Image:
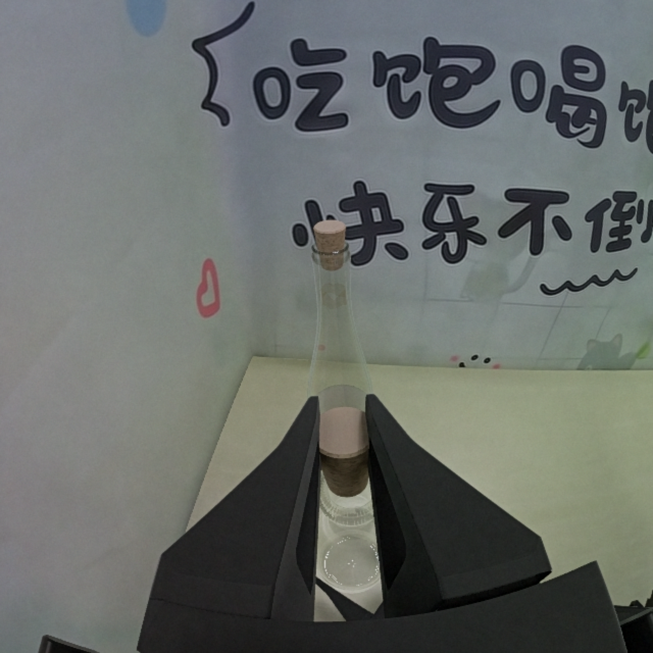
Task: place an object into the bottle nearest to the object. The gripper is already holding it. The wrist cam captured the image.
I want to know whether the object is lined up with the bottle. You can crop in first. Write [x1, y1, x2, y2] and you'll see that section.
[290, 390, 430, 530]
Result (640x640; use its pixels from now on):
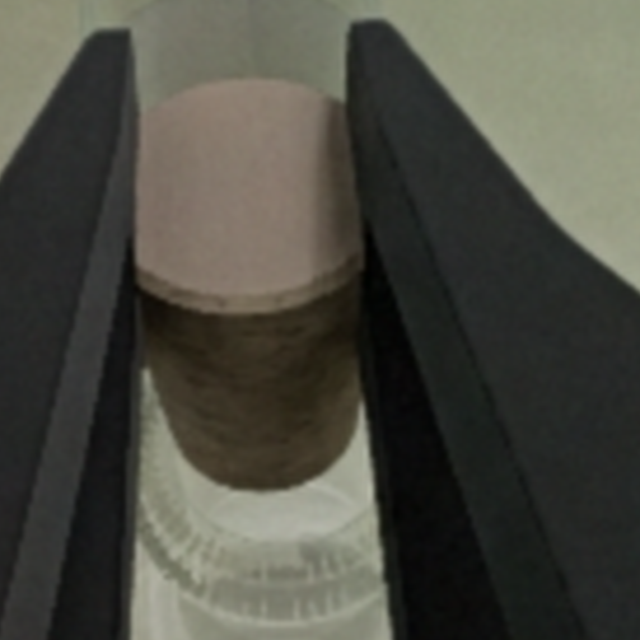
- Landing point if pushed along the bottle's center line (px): x=265, y=434
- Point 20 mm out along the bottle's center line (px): x=281, y=346
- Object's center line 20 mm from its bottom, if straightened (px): x=260, y=326

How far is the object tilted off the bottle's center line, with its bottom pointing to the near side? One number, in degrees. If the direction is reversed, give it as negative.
10

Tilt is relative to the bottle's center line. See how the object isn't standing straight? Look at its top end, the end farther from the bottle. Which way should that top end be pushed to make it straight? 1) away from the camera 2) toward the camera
2

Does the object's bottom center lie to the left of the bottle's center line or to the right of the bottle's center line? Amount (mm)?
Left, 1.6 mm

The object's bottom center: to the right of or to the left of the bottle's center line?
Left
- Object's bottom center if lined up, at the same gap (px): x=282, y=414
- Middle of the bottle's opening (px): x=282, y=432
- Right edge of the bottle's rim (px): x=404, y=425
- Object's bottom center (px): x=264, y=417
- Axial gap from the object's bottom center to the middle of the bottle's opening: 4.6 mm

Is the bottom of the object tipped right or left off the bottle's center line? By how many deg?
Right, 1°
